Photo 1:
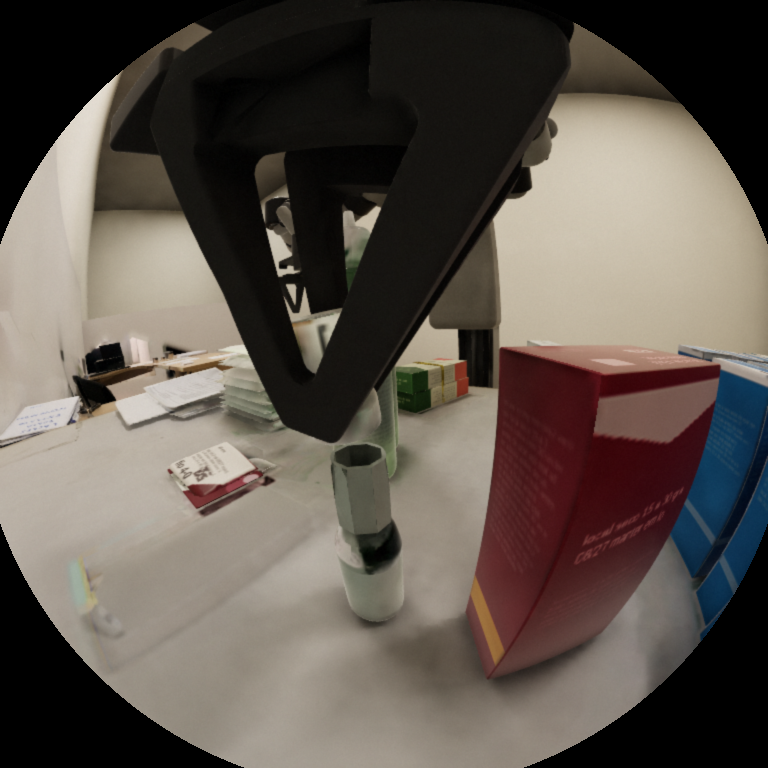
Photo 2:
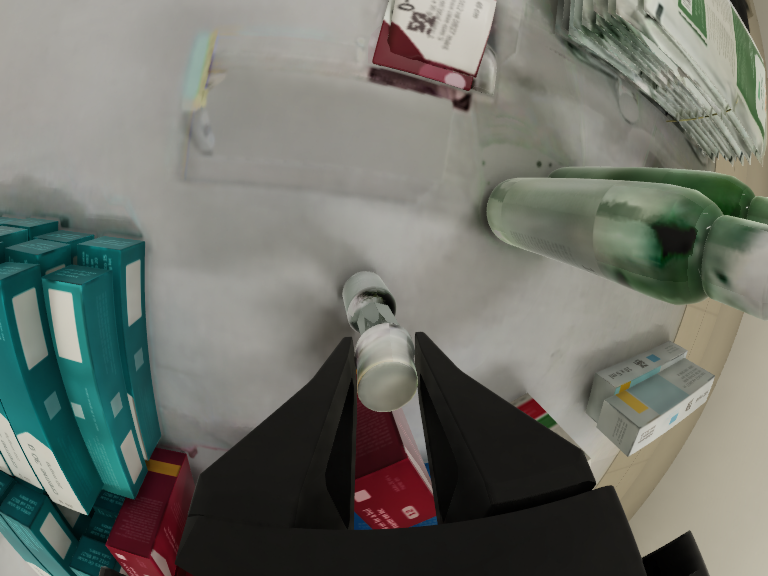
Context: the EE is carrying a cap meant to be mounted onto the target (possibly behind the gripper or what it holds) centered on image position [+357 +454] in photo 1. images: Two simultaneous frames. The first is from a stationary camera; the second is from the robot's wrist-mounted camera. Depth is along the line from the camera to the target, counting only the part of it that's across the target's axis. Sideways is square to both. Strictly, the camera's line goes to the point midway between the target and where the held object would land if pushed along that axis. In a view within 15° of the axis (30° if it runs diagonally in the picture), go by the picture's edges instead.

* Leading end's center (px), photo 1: [345, 424]
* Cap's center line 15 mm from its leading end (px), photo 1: [331, 371]
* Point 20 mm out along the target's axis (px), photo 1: [351, 386]
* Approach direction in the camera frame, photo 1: [0.06, 0.97, 0.22]
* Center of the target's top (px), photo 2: [384, 341]
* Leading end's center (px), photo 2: [383, 348]
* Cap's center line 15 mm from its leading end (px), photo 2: [385, 366]
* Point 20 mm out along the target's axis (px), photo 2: [395, 365]
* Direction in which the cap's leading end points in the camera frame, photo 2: [-0.04, -0.22, 0.97]
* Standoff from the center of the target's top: 10.0 mm
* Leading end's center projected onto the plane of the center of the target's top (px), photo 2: [379, 337]
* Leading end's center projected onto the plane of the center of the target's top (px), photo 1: [348, 457]
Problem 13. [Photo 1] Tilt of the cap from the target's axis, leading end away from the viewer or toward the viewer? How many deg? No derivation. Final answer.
5° away
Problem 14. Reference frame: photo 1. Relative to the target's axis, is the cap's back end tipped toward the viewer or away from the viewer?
Toward
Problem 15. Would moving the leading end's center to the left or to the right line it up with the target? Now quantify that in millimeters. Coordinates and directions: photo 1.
2.6 mm right
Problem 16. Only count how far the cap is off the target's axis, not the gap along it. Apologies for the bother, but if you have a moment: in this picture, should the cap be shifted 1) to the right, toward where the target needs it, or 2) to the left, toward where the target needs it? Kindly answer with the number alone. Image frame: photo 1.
1
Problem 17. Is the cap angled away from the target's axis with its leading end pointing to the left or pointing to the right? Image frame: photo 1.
Right
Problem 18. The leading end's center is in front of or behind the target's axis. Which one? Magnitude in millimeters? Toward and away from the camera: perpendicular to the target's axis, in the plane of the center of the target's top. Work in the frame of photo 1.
1.2 mm in front
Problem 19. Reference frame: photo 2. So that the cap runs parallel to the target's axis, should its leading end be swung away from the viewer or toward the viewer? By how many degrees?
7° toward
